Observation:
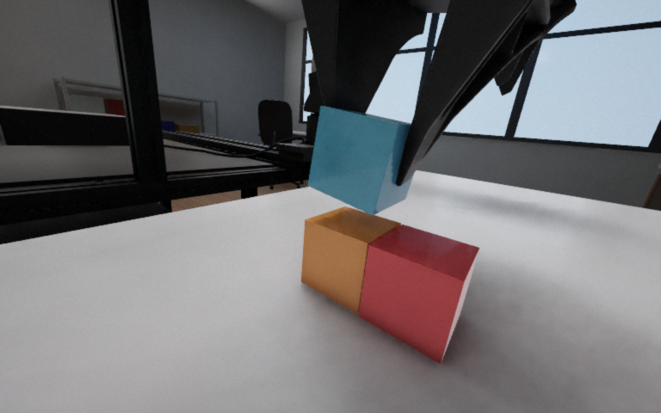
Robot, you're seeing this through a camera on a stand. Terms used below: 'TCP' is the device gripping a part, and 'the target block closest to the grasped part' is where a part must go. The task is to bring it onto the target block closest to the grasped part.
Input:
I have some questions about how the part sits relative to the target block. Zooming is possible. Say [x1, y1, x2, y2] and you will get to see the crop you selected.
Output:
[270, 80, 470, 280]
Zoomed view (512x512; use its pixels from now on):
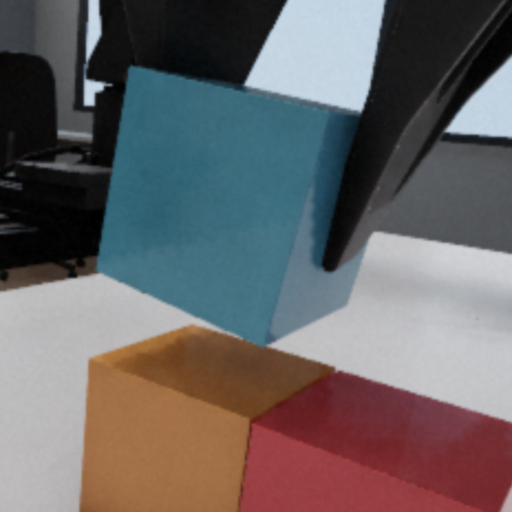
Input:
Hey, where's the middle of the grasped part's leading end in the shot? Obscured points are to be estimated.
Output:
x=226, y=289
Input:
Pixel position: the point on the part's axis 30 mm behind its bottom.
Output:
x=261, y=147
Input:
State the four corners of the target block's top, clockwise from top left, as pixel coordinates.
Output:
x=86, y=357, x=192, y=323, x=338, y=367, x=251, y=420
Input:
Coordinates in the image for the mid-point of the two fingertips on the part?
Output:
x=240, y=226
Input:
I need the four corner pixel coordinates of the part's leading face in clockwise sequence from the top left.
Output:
x=94, y=271, x=200, y=249, x=347, y=306, x=262, y=348
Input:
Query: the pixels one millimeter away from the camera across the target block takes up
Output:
1.6
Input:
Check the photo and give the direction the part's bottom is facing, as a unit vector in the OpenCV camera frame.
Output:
[-0.19, 0.90, 0.39]
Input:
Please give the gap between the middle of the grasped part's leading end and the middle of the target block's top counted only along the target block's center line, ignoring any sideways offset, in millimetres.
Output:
16.6 mm
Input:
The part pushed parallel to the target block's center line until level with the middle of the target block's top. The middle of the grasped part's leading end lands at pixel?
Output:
x=216, y=362
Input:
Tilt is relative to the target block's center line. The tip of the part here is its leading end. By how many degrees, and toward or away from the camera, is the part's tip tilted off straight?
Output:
5 degrees, away from the camera.
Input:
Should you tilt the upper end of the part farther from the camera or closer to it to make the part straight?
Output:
farther
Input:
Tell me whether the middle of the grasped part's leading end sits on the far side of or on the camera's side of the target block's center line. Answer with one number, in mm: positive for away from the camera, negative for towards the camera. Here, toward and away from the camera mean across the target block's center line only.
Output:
0.1
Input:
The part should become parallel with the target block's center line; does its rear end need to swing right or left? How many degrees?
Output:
left, 7 degrees
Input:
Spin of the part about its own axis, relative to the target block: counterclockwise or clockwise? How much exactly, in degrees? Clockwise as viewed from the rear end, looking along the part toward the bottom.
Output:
counterclockwise, 1 degree
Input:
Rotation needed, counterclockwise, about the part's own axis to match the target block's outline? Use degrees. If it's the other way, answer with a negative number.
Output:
-1
